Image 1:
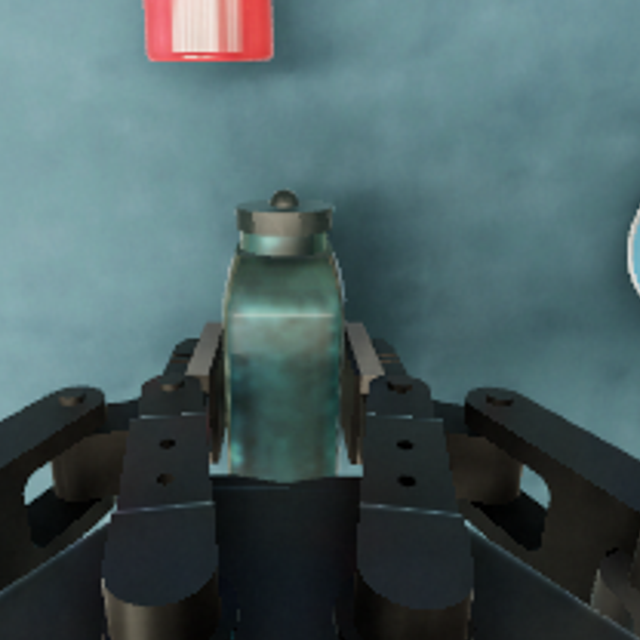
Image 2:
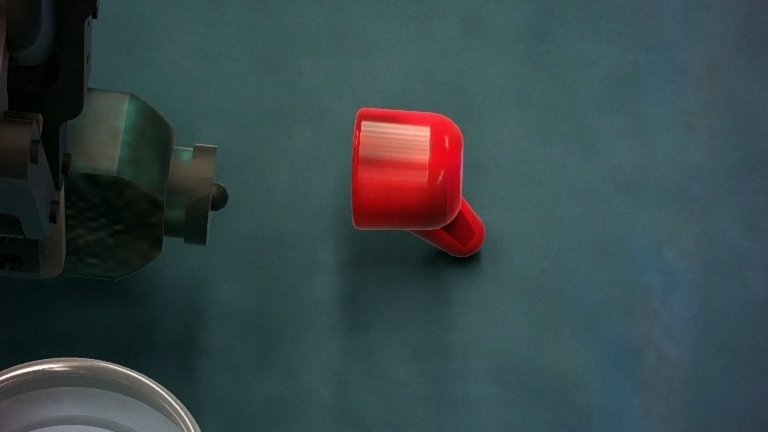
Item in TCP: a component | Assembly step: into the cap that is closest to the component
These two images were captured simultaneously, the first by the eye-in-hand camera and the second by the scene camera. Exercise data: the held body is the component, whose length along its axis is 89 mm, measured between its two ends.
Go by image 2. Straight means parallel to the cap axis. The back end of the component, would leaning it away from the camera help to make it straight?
Yes
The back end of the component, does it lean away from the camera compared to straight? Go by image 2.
No
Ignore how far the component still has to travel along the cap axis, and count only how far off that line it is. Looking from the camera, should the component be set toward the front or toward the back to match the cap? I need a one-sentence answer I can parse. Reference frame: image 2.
It should be set toward the back.
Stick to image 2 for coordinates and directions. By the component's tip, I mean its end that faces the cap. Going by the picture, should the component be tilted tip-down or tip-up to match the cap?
tip-up
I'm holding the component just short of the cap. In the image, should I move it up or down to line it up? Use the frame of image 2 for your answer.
up
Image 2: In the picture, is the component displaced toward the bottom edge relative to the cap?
Yes
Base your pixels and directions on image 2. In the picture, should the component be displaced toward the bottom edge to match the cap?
No
